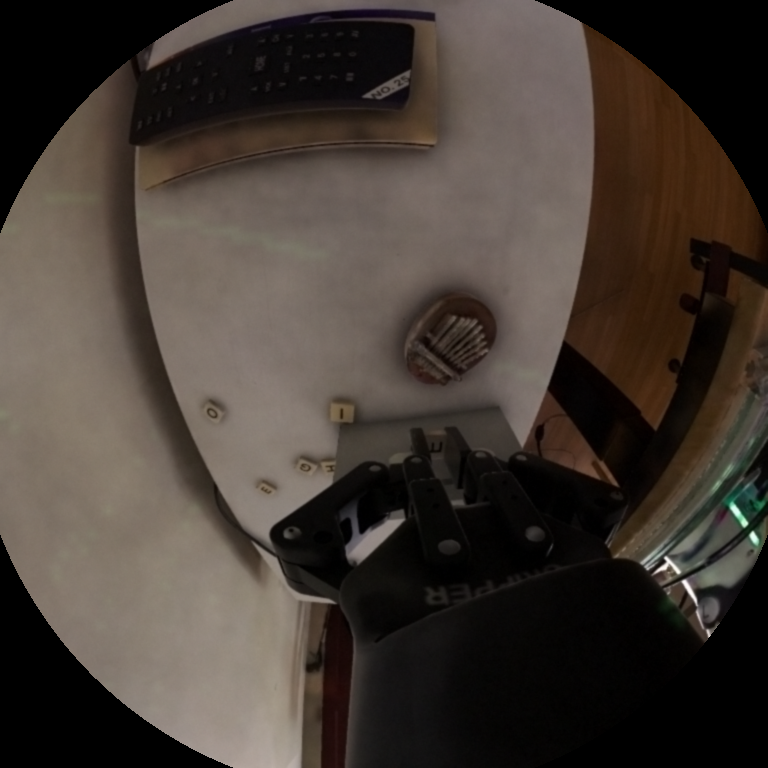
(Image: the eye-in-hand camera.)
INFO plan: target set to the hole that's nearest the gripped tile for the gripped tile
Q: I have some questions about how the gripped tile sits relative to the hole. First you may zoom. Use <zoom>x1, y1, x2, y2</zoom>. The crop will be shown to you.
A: <zoom>390, 420, 490, 520</zoom>
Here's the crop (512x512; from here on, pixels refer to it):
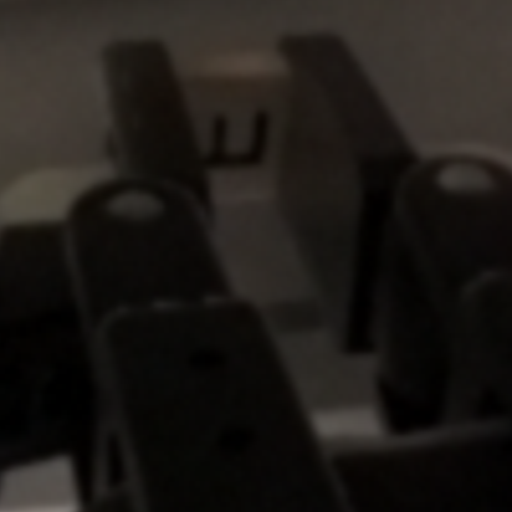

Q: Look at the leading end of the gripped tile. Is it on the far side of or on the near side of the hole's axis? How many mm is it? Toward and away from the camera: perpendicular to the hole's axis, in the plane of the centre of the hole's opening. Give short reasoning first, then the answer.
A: Leading end at x=208, y=192, hole at x=295, y=316
Gap along the axis ≈ 24.5 mm
Pushed straight in, it lands at x=210, y=315
Its miss has a component of 0.7 px to the far side
Scale that way ≈ 5.88 px/mm
Offset = 0.7 / 5.88 = 0.1 mm
So: Far side, 0.1 mm

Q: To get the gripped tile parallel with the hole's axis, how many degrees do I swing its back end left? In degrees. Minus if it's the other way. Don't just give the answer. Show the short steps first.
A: Leading end at x=208, y=192
10 mm back along its center line: x=215, y=128
If it were straight, that would be at x=207, y=135
The difference has a component of 6.9 px right
At about 8.52 px/mm, that's 6.9 / 8.52 = 0.8 mm
Its back end leans asin(0.8 / 10) = 5° that way, so its leading end points left
So: 5

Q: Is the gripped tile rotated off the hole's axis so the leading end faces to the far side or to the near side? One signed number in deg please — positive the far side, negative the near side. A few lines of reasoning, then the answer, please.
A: If it were straight, the gripped tile would be seen about 42° from end-on
It's seen about 49° from end-on
Its back end leans 49 - 42 = 7° to the far side, so its leading end points to the near side
So: -7
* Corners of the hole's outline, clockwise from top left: x=218, y=311, x=363, y=290, x=372, y=320, x=224, y=342
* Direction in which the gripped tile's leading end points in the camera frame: [0.02, 0.90, 0.44]
